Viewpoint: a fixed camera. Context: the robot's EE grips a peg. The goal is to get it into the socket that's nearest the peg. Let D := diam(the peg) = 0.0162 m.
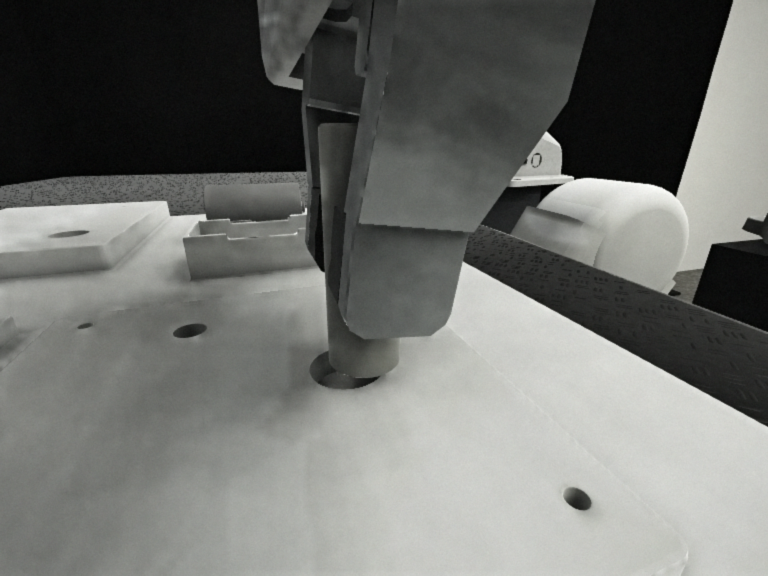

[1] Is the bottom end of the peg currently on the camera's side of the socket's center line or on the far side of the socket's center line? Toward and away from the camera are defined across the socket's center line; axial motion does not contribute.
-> camera's side
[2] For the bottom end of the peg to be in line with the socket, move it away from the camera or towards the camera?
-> away
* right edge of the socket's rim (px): x=384, y=363
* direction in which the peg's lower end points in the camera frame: [-0.02, 0.93, 0.38]
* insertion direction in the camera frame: [0.00, 0.93, 0.37]
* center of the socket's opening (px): x=347, y=365
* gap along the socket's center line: 3 mm
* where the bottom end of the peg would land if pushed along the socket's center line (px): x=364, y=367
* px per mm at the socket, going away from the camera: 2.4
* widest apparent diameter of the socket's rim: 74 px
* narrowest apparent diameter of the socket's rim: 41 px
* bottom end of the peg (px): x=364, y=358
